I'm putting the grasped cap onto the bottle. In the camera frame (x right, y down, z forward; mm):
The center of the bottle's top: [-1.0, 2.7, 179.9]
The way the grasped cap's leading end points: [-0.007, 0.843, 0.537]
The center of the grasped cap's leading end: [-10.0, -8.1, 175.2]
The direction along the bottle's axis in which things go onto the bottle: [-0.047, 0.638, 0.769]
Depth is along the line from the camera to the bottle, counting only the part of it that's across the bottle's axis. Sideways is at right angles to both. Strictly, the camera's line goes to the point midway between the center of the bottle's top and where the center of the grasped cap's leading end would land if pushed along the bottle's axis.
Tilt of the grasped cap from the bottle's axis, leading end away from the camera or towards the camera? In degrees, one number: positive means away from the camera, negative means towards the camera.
-18
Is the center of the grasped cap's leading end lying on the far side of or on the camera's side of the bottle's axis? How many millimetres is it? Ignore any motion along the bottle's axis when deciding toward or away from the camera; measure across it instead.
far side, 5 mm
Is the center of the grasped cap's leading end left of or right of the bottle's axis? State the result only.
left
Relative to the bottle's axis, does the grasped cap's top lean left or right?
left
